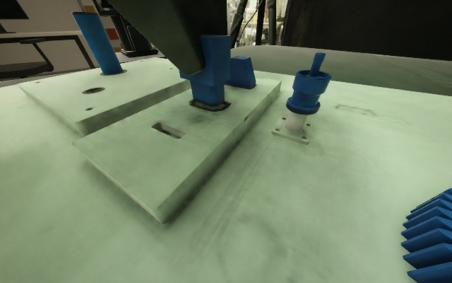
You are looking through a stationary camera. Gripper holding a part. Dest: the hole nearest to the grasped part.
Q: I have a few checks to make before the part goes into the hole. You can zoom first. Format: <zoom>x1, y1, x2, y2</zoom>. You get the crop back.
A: <zoom>140, 0, 260, 120</zoom>
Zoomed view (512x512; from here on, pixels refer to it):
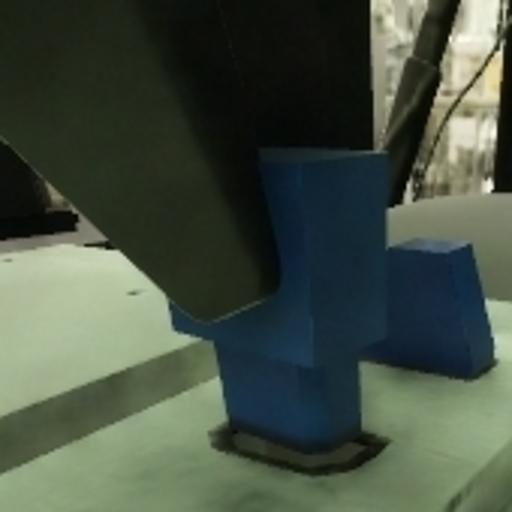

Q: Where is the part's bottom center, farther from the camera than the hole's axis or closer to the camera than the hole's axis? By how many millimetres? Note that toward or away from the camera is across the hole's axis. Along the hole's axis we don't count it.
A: 5 mm closer

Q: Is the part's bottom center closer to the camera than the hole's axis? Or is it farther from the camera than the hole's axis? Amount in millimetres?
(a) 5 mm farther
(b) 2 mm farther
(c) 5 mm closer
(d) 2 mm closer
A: c

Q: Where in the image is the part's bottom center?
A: [288, 429]

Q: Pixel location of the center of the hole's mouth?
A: [292, 441]

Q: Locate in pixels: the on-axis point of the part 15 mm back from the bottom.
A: [273, 292]

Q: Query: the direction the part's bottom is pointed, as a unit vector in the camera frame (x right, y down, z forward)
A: [0.02, 0.76, 0.65]

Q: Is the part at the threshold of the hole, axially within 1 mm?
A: no

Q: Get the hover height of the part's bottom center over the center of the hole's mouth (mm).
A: 4

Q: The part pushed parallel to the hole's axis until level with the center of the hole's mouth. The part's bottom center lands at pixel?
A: [291, 457]

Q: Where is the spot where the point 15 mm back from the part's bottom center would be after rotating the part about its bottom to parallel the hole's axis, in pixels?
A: [274, 292]
